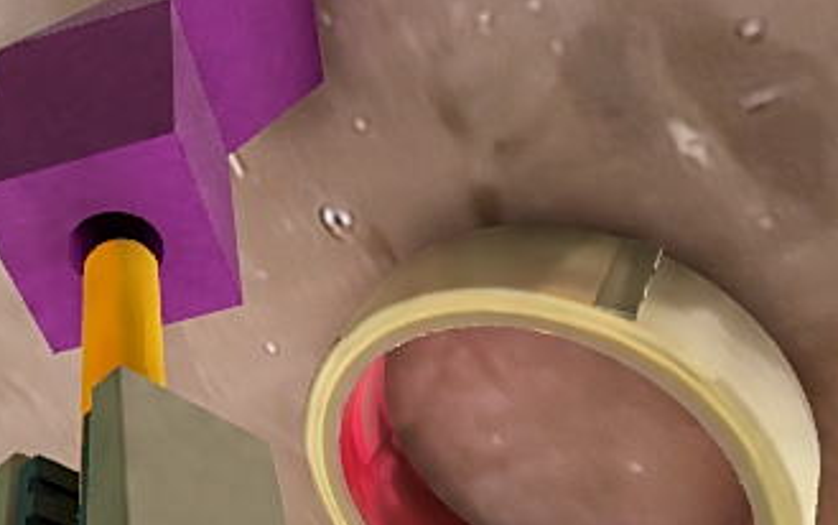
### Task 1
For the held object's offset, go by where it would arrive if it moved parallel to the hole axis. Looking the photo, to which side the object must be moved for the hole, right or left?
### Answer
Left

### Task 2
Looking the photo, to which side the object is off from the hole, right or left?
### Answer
Right

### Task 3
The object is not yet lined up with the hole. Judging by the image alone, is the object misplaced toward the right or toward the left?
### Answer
Toward the right

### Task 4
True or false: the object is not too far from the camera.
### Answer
True

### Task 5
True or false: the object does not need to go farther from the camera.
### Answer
False

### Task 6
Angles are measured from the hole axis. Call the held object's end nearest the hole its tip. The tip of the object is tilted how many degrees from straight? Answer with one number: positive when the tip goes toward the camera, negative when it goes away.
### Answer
+3°

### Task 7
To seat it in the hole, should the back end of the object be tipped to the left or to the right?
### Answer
left

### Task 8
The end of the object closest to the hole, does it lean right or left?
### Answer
It leans left.

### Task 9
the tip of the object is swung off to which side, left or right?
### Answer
left
